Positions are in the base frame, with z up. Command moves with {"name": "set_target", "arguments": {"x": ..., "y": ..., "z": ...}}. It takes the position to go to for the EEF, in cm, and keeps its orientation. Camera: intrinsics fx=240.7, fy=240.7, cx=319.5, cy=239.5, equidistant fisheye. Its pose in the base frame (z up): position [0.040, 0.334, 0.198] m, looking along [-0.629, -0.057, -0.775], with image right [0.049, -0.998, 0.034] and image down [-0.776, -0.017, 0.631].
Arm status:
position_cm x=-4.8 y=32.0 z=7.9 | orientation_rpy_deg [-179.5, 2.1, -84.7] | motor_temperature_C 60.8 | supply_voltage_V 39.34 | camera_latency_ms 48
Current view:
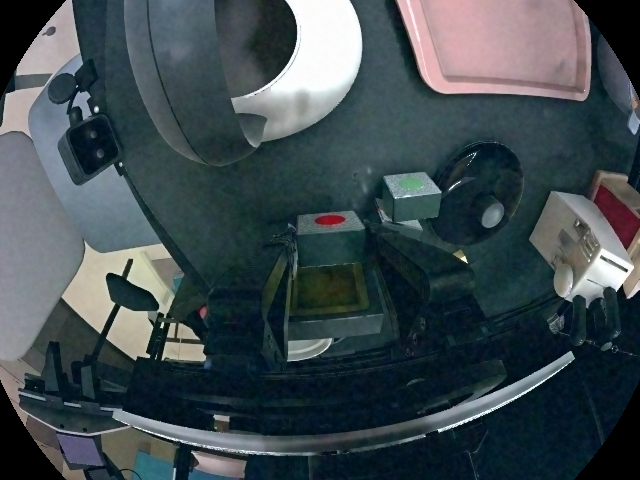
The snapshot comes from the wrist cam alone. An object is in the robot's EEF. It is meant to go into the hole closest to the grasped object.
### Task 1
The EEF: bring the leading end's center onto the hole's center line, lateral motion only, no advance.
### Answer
{"name": "set_target", "arguments": {"x": -4.9, "y": 32.4, "z": 9.0}}
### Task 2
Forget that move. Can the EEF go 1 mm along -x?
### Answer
{"name": "set_target", "arguments": {"x": -4.9, "y": 32.0, "z": 7.9}}
